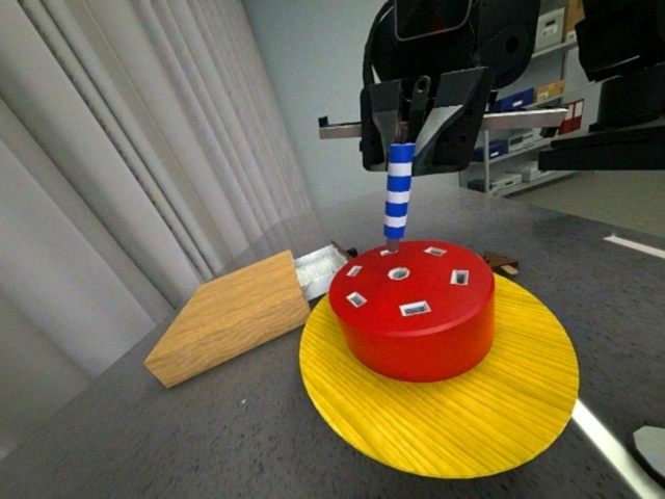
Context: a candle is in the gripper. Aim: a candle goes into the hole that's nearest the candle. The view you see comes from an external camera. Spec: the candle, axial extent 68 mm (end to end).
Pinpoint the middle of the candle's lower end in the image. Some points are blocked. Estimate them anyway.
(392, 250)
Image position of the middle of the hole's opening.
(398, 273)
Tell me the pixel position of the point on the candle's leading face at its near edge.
(392, 252)
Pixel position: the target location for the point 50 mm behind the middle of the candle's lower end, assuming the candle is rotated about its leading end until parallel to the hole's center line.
(374, 171)
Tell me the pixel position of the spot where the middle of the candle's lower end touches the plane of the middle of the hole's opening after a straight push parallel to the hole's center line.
(397, 275)
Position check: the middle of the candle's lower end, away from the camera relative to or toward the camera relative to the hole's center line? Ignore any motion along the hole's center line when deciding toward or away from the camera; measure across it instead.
toward
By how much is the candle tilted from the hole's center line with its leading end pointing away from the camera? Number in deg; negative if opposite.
5
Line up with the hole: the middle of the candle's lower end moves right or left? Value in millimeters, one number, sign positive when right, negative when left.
1
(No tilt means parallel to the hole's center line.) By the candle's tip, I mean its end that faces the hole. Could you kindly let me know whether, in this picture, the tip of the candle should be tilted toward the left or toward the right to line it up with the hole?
The tip should be tilted toward the right.
